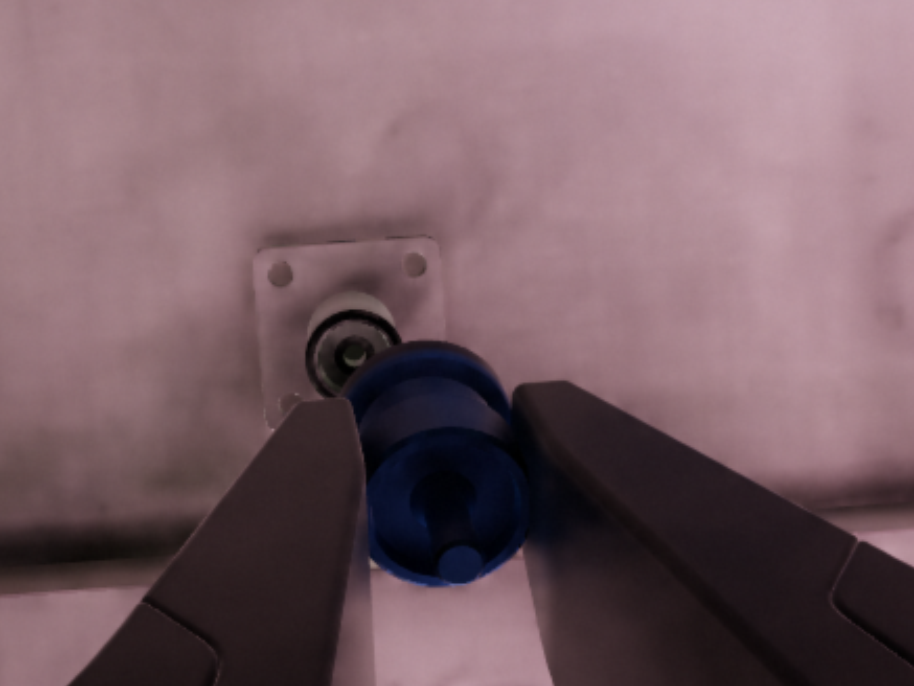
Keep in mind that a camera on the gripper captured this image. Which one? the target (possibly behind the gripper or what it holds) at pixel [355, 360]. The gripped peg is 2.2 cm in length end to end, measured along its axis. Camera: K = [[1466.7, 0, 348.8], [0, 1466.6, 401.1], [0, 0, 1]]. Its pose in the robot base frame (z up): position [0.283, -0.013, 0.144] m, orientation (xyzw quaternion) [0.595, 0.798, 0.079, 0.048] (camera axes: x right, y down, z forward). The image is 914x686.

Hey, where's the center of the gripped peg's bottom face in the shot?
(421, 419)
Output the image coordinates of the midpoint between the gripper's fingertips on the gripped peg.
(415, 456)
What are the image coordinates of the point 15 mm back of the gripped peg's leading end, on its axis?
(446, 511)
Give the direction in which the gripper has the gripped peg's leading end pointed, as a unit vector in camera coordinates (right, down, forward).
[-0.07, -0.43, 0.90]
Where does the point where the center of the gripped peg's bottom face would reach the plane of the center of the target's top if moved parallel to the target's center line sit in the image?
(417, 406)
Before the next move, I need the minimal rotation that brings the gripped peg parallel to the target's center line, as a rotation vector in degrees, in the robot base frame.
[7, -13, 0]
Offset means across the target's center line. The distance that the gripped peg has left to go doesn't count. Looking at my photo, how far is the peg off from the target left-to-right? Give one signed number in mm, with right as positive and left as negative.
+5.2 mm
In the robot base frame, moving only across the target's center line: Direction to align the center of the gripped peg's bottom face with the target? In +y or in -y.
-y
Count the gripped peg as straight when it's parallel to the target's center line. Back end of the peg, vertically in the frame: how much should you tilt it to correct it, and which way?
14.9°, up
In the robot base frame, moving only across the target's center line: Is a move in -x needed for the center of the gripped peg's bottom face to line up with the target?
yes
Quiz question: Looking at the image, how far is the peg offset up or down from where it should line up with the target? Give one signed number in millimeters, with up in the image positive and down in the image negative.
-4.0 mm
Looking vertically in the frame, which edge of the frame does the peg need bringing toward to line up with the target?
The top edge
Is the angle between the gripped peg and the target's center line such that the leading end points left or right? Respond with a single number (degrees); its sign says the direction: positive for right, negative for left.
-3.3
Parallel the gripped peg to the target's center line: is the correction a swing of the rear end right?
no
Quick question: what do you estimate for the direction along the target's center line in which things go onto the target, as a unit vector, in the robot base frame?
[0.00, 0.00, -1.00]
